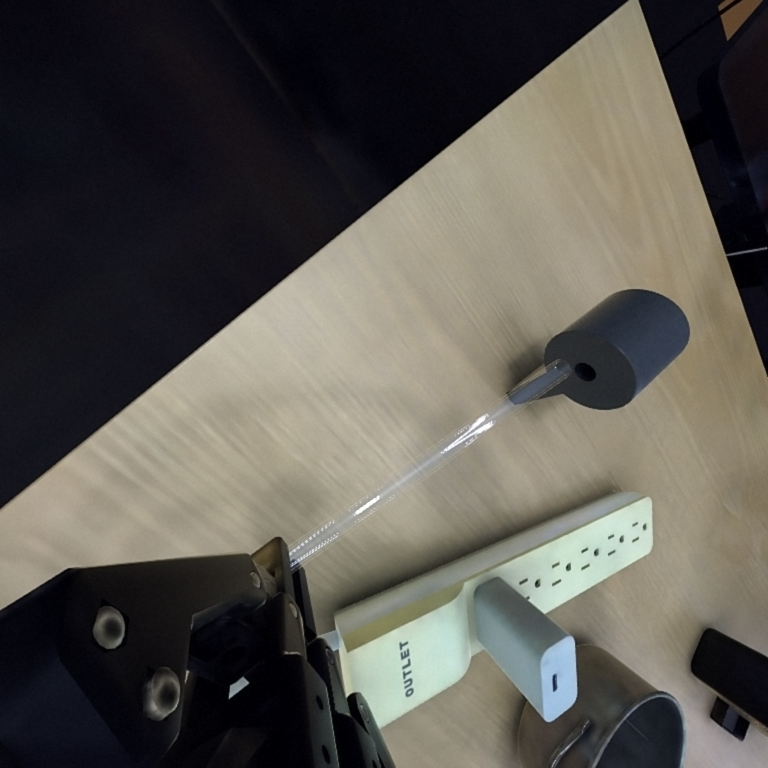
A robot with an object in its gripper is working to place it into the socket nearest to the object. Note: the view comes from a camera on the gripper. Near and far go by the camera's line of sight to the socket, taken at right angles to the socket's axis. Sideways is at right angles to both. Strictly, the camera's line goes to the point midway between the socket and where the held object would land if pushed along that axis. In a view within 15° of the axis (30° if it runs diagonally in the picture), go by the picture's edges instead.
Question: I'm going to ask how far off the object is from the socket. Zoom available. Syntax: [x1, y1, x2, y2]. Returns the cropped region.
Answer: [480, 300, 600, 420]
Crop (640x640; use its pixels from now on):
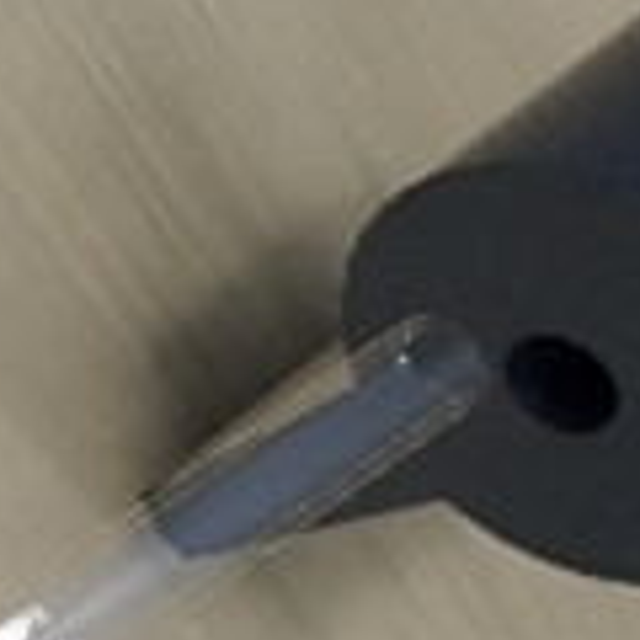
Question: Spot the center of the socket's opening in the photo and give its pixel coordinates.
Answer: (559, 384)
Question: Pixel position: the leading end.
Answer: (443, 359)
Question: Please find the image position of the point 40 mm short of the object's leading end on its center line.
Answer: (111, 593)
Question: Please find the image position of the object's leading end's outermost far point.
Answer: (419, 381)
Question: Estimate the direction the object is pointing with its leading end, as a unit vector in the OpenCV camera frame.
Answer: [0.83, -0.52, 0.20]
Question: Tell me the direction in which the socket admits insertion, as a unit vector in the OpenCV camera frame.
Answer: [0.79, -0.52, 0.31]
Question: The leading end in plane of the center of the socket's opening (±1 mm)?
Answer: no
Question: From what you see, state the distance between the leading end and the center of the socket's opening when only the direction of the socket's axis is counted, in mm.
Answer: 10.3 mm
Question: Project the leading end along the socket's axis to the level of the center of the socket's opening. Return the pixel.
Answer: (512, 303)
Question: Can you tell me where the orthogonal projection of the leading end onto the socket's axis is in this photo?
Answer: (492, 441)
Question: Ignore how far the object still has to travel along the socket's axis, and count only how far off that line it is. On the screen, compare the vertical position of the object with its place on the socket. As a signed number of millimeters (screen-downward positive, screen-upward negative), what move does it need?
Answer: +8.2 mm
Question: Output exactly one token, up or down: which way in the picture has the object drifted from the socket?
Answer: up
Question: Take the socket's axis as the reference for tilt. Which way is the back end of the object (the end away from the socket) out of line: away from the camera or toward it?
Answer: Away from the camera
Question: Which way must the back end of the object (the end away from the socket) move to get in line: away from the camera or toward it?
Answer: Toward it
